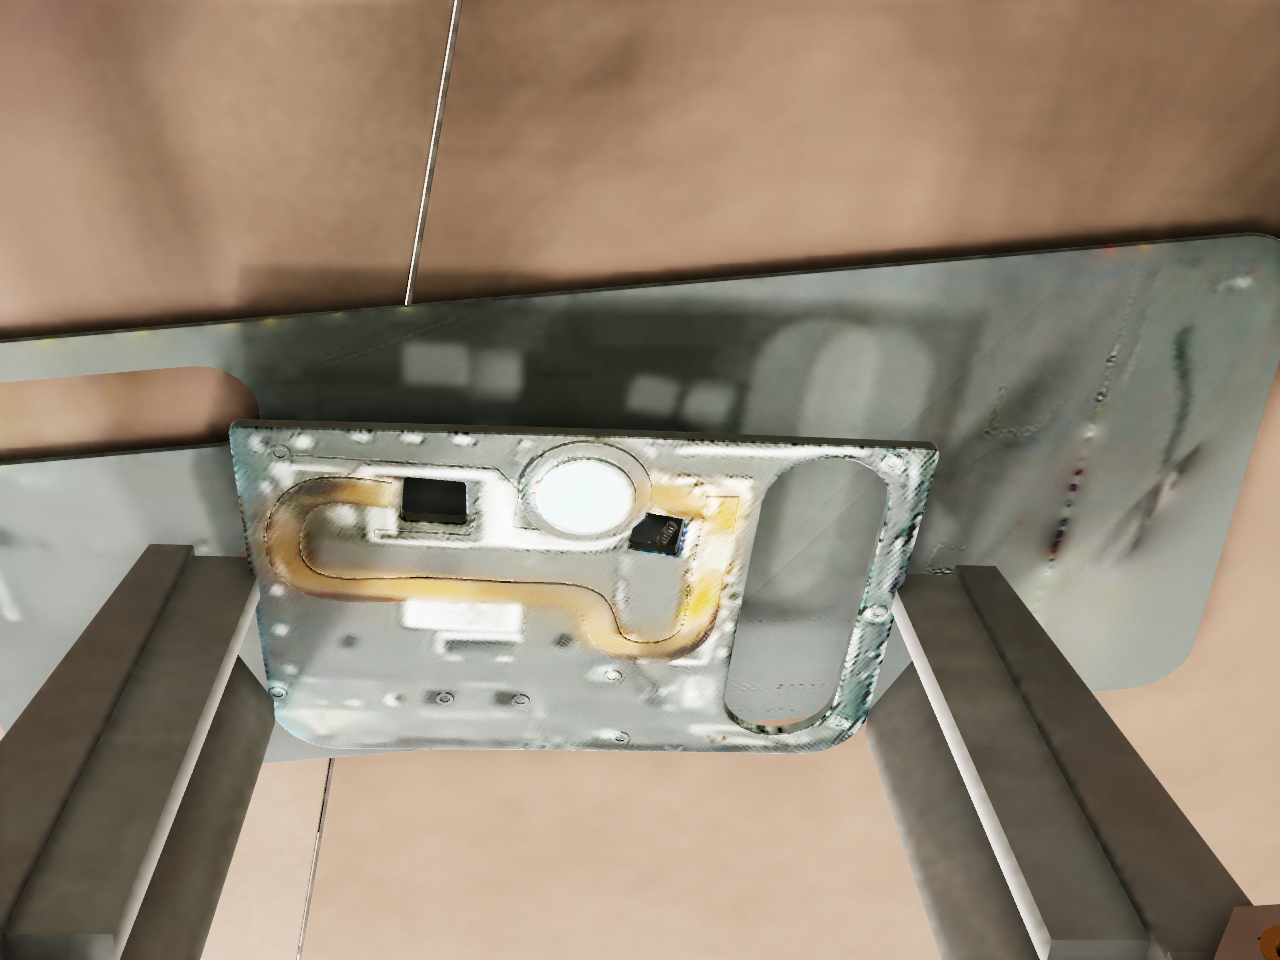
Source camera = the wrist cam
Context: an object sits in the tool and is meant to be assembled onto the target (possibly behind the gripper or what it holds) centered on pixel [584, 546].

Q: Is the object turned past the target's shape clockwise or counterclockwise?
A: clockwise

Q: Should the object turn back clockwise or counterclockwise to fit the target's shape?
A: counterclockwise

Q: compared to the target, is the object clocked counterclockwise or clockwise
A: clockwise

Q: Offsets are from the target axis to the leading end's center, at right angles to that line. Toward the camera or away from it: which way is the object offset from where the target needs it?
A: Toward

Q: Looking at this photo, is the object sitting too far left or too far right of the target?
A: It's sitting too far left.

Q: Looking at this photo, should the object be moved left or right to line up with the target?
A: It should be moved right.

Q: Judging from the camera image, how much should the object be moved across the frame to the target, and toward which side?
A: 0.6 mm toward the right
